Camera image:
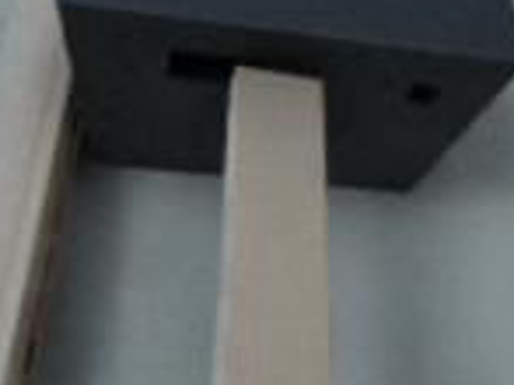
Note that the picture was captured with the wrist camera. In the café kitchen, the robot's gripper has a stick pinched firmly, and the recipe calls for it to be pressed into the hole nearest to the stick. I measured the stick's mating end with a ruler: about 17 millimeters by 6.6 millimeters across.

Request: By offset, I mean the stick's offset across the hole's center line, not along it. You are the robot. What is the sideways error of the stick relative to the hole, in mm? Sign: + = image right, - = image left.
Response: +12.0 mm
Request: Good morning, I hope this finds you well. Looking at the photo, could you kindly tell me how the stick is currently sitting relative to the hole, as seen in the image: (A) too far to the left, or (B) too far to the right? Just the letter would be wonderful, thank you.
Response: B
